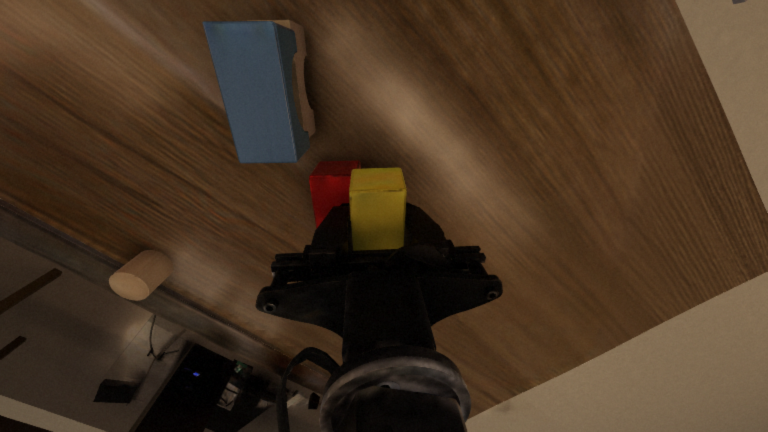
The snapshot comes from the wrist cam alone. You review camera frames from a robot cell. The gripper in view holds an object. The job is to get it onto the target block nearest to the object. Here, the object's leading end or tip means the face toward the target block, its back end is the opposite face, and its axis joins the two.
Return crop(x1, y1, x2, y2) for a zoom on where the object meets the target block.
crop(250, 80, 490, 320)
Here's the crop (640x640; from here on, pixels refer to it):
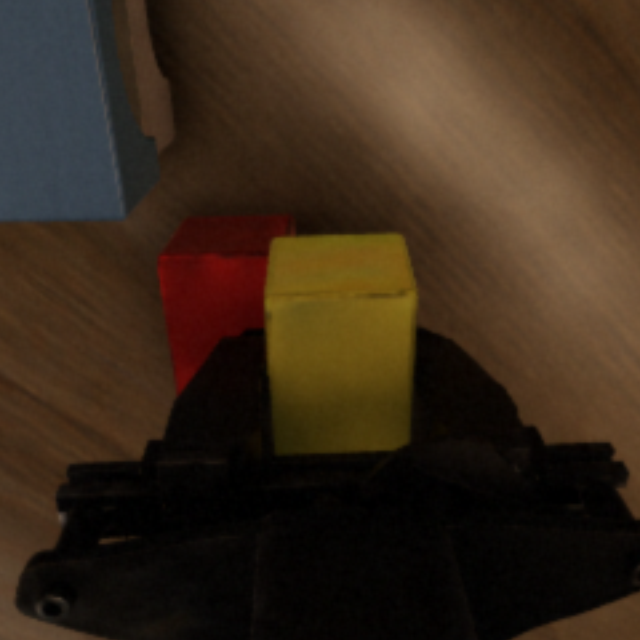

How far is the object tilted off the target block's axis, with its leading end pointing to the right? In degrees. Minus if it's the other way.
-4.4

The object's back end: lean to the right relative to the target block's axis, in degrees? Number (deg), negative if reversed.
+4.4
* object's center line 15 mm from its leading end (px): (340, 386)
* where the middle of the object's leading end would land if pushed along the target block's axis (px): (338, 337)

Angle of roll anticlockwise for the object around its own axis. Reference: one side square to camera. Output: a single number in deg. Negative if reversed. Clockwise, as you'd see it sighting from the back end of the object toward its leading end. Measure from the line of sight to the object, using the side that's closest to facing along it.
-3.8
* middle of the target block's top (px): (231, 368)
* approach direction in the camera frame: [0.00, -0.47, 0.88]
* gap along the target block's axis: 7.4 mm
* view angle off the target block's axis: 29.8°

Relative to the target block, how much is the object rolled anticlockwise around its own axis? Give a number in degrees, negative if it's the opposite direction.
-1.4

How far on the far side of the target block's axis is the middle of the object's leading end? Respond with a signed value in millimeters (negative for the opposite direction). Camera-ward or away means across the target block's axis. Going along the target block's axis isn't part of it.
-13.9
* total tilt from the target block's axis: 5.6°
